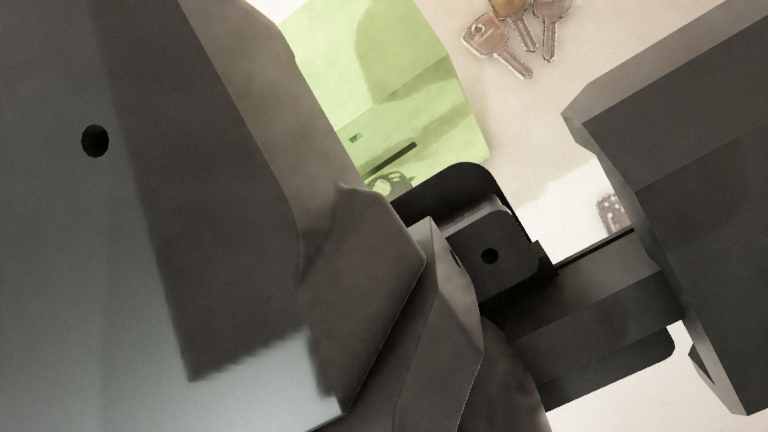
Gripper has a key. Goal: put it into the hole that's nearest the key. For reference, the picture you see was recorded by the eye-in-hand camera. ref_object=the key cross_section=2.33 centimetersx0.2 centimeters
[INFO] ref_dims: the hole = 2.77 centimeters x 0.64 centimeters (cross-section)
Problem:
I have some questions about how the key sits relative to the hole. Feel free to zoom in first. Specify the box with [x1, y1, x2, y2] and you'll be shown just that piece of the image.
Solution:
[310, 110, 480, 280]
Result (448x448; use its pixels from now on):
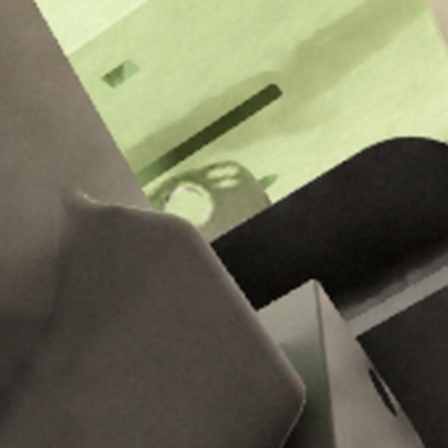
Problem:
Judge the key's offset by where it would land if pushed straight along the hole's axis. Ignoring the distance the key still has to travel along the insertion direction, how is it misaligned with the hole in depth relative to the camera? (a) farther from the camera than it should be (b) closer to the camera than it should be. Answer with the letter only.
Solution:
b
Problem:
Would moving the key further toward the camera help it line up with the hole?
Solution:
No
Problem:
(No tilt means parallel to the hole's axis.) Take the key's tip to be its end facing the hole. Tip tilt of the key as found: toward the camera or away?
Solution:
As found, the tip is tilted 2° away from the camera.
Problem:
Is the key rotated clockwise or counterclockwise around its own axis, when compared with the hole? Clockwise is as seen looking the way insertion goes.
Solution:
clockwise
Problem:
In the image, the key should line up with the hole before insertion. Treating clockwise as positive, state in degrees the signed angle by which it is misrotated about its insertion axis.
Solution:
+13°
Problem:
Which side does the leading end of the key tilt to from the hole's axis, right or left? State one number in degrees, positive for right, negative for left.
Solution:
2
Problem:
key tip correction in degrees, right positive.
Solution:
-2
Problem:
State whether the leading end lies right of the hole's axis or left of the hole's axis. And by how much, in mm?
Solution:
left, 7.3 mm
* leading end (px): [170, 178]
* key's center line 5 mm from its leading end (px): [184, 206]
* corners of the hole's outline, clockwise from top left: [121, 182], [273, 82], [284, 94], [136, 191]
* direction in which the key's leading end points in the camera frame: [-0.42, -0.85, 0.31]
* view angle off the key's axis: 67°
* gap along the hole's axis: 5.0 mm
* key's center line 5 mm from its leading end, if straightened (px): [185, 206]
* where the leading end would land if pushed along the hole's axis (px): [155, 151]
